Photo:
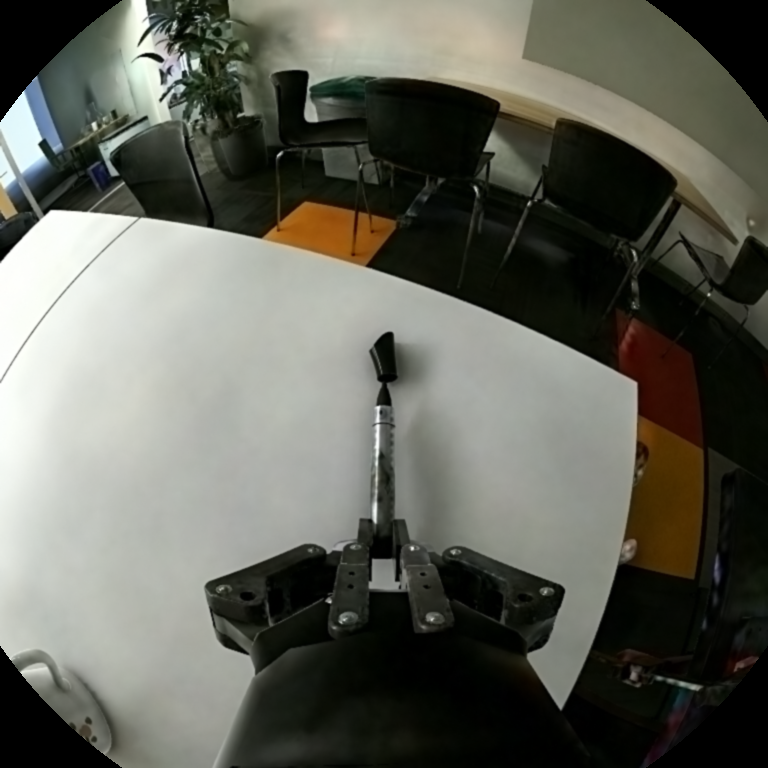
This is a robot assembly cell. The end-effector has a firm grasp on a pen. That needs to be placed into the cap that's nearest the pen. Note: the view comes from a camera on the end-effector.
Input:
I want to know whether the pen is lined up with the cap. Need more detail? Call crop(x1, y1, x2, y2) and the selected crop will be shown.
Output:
crop(320, 320, 420, 420)
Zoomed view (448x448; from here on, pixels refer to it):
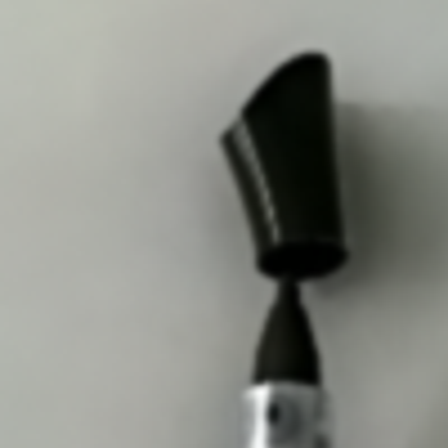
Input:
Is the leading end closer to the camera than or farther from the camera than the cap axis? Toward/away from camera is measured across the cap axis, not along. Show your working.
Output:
Leading end at [288, 274], cap at [302, 259]
Gap along the axis ≈ 6.2 mm
Pushed straight in, it lands at [283, 240]
Its miss has a component of 21.1 px closer to the camera
Scale that way ≈ 2.95 px/mm
Offset = 21.1 / 2.95 = 7.2 mm
So: closer
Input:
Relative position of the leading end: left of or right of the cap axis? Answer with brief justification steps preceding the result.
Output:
Leading end at [288, 274], cap at [302, 259]
Gap along the axis ≈ 6.2 mm
Pushed straight in, it lands at [283, 240]
Its miss has a component of 16.4 px left
Scale that way ≈ 6.1 px/mm
Offset = 16.4 / 6.1 = 2.7 mm
So: left
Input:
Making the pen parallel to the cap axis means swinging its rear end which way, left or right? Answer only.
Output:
right
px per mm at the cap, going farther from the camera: 2.9
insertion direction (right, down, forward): [-0.11, -0.88, 0.46]
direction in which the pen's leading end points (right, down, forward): [0.01, -0.85, 0.53]
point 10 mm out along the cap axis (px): [309, 313]
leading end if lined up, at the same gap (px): [307, 292]
